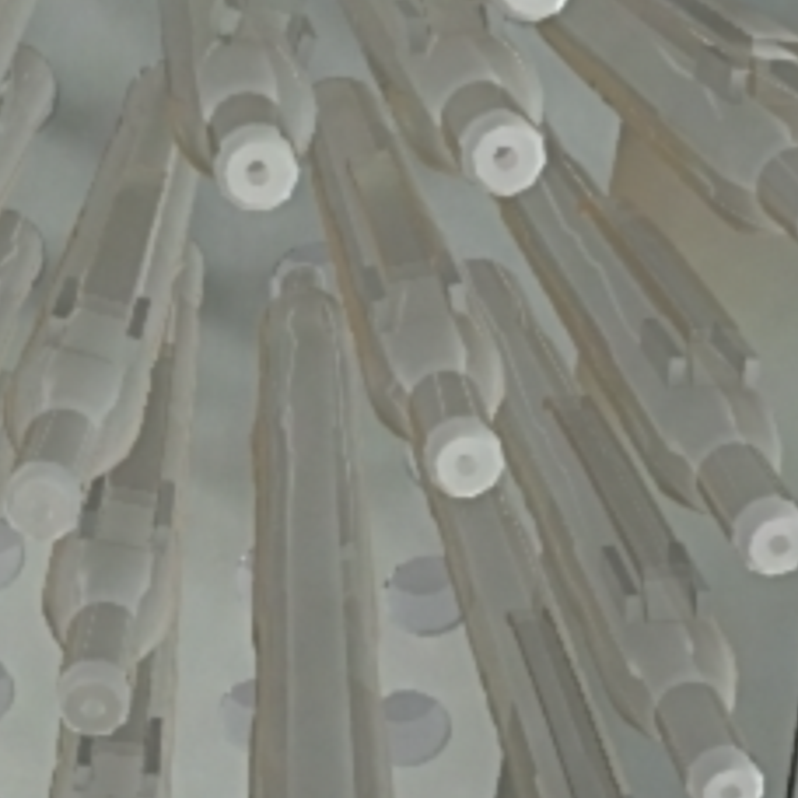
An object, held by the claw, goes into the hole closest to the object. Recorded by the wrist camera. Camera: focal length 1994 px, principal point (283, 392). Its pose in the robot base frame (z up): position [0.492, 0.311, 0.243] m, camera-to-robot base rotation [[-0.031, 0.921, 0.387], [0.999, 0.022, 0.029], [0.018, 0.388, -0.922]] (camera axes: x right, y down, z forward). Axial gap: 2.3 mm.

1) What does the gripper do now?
Move the object 2 mm away from the camera. Then guide it straight in.
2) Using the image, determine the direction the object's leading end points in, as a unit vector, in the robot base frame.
[0.00, 0.02, -1.00]
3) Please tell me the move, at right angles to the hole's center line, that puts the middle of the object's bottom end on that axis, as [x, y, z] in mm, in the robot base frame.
[1.7, 1.6, 0.0]
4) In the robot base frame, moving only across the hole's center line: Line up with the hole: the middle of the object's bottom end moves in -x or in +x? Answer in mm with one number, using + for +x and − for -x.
2
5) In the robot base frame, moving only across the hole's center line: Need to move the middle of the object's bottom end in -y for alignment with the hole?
No
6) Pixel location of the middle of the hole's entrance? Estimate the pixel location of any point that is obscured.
(318, 288)
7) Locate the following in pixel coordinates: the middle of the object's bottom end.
(303, 280)
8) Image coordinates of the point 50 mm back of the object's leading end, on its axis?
(311, 485)
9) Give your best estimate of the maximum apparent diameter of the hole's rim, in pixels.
89 px
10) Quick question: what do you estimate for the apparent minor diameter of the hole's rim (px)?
84 px
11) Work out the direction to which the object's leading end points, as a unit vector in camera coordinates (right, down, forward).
[0.00, -0.39, 0.92]
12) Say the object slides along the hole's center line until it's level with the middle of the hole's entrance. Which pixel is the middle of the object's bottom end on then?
(303, 273)
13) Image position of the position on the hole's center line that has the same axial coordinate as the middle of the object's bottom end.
(318, 296)
